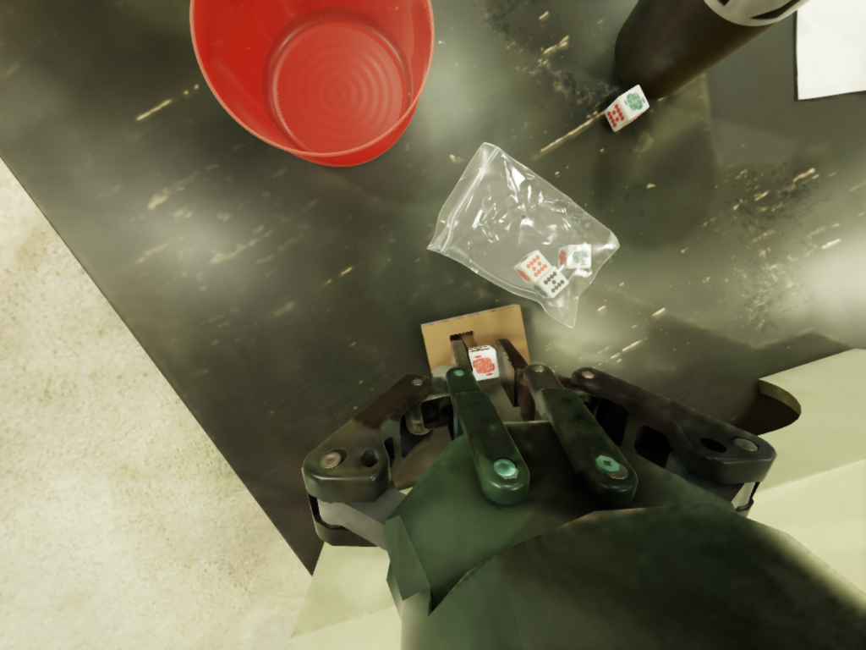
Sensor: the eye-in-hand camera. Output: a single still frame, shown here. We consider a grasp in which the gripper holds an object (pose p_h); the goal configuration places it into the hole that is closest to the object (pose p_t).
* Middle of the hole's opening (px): (464, 345)
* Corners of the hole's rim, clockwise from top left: (449, 335), (474, 330), (479, 355), (454, 360)
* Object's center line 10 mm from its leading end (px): (482, 363)
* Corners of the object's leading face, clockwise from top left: (463, 348), (489, 344), (493, 370), (467, 375)
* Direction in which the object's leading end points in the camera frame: [-0.04, -0.08, 1.00]
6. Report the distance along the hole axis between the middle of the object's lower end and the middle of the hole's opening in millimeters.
Can't tell exactly when looking along the axis: about 23 to 45 mm. A side view would settle it.
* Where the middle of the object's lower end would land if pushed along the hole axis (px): (471, 351)
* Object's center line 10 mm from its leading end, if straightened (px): (482, 363)
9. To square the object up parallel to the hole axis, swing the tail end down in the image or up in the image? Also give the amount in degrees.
Down, 1.3°
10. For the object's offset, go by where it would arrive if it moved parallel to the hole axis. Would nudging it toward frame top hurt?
No
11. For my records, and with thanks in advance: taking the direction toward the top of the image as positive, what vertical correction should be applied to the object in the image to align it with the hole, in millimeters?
+4 mm
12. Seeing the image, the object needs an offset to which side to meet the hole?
The left
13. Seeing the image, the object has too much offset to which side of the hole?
The right
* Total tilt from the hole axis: 1.3°
